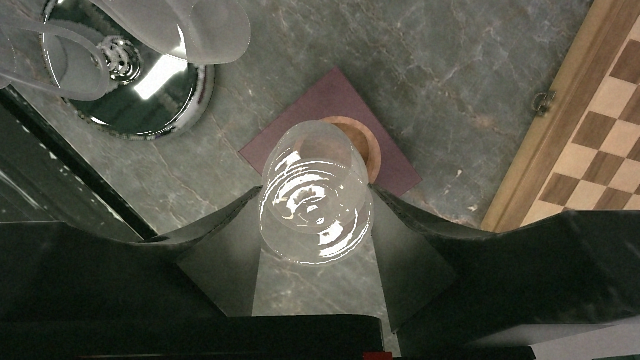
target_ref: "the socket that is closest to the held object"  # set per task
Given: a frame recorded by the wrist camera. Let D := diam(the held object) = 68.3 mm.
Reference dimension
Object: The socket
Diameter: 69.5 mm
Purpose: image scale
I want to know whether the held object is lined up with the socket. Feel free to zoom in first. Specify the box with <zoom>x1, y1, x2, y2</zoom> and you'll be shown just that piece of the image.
<zoom>190, 100, 380, 290</zoom>
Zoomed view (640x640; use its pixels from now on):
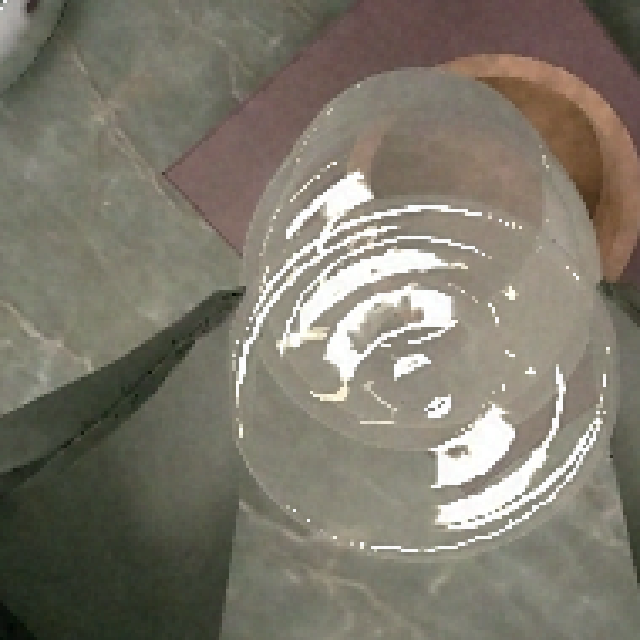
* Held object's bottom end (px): [420, 202]
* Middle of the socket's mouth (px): [492, 207]
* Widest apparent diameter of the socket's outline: 260 px
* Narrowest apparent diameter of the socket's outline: 248 px
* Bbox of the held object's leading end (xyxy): [287, 67, 553, 326]
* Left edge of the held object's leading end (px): [288, 215]
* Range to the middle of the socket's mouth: 25.3 cm
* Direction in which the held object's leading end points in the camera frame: [-0.02, -0.31, 0.95]
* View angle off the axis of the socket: 16°

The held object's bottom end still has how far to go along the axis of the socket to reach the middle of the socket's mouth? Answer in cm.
Unclear at this size: probably 0.00 to 1.40 cm. A closer look would help.
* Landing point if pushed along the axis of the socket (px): [421, 191]
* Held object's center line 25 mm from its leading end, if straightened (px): [419, 231]

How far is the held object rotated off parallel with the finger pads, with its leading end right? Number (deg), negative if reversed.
0

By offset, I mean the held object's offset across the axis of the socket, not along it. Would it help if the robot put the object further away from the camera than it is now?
Yes

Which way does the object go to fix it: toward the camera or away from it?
Away from the camera, 6.1 mm.

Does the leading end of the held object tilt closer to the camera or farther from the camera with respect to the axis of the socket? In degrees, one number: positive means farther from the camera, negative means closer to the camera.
1

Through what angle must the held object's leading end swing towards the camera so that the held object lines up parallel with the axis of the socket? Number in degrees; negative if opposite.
1
